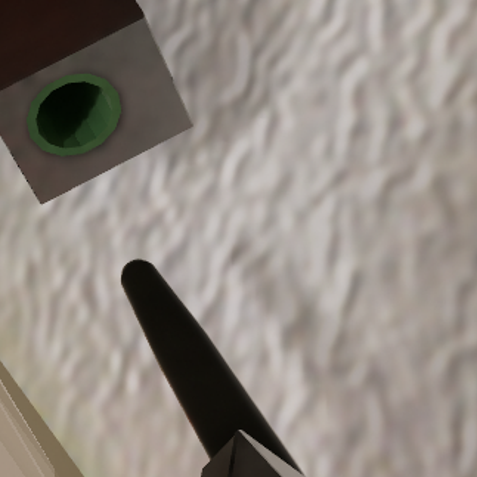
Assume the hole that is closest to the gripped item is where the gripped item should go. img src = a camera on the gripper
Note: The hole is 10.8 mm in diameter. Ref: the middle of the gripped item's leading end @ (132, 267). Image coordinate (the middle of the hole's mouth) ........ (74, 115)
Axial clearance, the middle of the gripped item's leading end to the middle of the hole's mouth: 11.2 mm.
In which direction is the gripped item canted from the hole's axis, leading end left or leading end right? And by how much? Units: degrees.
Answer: left, 4 degrees
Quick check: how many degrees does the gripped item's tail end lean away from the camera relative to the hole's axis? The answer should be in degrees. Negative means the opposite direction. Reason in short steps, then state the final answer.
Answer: Leading end at (132, 267)
20 mm back along its center line: (200, 377)
If it were straight, that would be at (180, 363)
The difference has a component of 26.6 px away from the camera
At about 5.06 px/mm, that's 26.6 / 5.06 = 5.3 mm
Its tail end leans asin(5.3 / 20) = 15° that way, so its leading end points towards the camera
=> 15
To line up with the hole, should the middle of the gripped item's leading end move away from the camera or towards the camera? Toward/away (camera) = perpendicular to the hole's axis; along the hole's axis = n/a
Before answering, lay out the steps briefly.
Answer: Leading end at (132, 267), hole at (74, 115)
Gap along the axis ≈ 11.2 mm
Pushed straight in, it lands at (108, 219)
Its miss has a component of 108.3 px away from the camera
Scale that way ≈ 5.48 px/mm
Offset = 108.3 / 5.48 = 19.8 mm
=> towards
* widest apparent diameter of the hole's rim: 79 px
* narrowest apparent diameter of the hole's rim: 62 px
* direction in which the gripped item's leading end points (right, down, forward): [-0.49, -0.70, 0.52]
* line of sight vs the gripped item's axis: 59 degrees
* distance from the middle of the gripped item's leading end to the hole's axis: 19.9 mm
